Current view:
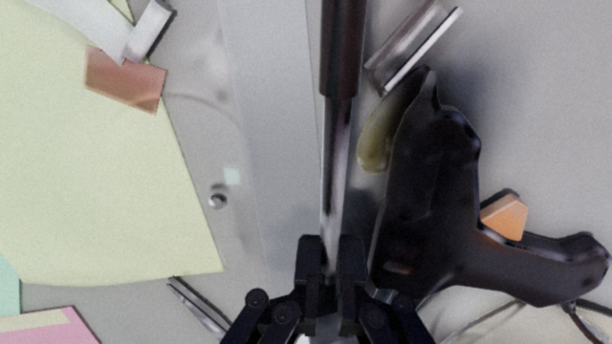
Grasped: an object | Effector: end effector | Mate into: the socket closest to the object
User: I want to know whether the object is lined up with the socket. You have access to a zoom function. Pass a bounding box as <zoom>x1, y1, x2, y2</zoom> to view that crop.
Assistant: <zoom>290, 210, 390, 310</zoom>
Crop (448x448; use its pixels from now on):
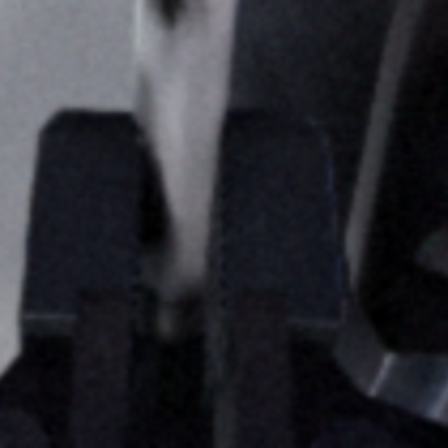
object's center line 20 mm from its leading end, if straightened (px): [170, 207]
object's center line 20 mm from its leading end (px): [175, 181]
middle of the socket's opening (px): [181, 376]
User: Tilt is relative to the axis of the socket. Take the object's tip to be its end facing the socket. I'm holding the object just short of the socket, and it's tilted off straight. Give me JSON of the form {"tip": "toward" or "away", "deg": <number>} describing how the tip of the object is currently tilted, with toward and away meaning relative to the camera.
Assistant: {"tip": "toward", "deg": 7.6}
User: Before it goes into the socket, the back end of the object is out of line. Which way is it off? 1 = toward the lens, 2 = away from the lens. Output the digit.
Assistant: 2
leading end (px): [167, 315]
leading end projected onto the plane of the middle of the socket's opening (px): [166, 345]
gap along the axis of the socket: 6 mm
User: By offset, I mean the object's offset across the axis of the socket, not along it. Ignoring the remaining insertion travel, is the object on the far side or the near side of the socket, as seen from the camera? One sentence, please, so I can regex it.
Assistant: It is on the far side.
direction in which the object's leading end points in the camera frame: [0.01, 0.78, 0.63]
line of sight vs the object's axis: 33.4°
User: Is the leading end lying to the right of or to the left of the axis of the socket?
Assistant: left
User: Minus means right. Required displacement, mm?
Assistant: -2 mm
